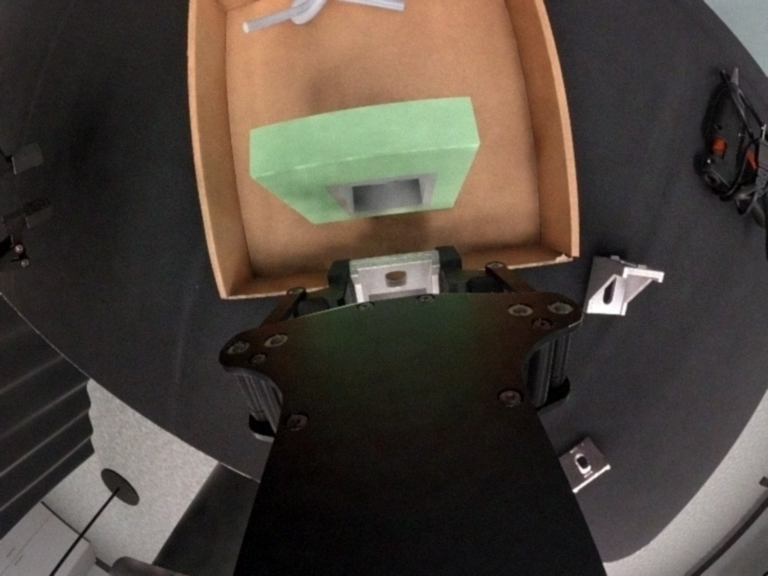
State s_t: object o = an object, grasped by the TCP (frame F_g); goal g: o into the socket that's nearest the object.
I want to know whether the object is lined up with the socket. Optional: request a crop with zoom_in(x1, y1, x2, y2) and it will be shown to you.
zoom_in(280, 160, 470, 350)
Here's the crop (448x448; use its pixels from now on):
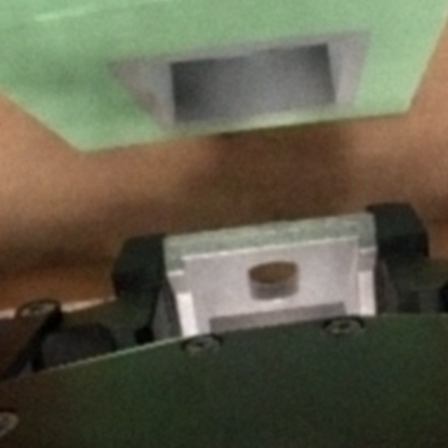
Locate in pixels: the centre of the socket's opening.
(249,87)
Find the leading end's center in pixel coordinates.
(270,256)
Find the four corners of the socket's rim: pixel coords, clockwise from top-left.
(134,67), (346,40), (338,105), (175,125)
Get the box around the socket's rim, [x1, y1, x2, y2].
[134, 40, 346, 125]
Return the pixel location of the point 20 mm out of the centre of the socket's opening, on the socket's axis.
(260,188)
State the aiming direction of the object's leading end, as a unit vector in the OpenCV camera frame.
[-0.11, -0.95, 0.30]
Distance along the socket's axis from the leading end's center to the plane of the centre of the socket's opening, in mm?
33 mm
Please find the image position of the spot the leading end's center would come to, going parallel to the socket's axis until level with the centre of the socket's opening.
(251,88)
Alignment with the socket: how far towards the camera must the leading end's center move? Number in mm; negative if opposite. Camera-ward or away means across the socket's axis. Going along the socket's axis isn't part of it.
0
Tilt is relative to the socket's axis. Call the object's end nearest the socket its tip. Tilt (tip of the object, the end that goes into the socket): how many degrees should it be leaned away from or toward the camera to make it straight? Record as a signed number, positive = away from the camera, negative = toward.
-15°
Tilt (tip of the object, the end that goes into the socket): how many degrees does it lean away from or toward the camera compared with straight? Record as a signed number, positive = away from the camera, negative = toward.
15°
